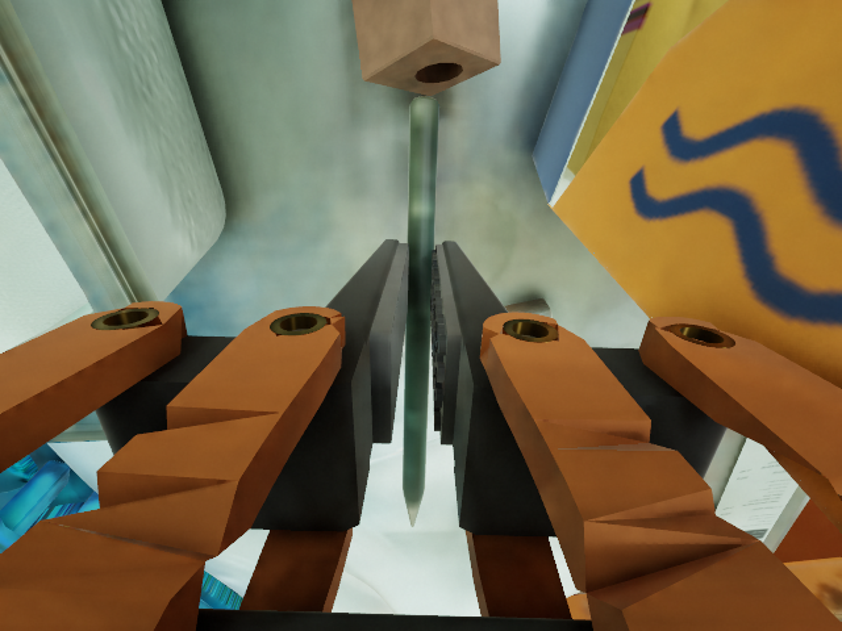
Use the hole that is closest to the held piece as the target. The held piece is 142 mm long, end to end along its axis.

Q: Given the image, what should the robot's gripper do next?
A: Swing the held piece's back end 8° right, pivoting on its leading end. Shift the held piece 4 mm right. Then push it straight in.
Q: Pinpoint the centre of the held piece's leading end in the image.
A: (424, 100)
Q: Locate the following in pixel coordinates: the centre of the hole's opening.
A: (438, 73)
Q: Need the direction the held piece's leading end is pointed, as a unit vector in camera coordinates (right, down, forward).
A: [0.03, -0.97, -0.23]
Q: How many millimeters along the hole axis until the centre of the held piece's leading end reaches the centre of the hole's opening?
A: 6 mm
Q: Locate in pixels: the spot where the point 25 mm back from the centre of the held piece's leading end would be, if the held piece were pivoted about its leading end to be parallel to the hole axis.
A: (434, 194)
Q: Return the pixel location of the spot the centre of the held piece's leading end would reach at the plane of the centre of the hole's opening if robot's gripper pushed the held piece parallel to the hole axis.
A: (422, 78)
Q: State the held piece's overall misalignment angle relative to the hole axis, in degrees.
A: 8
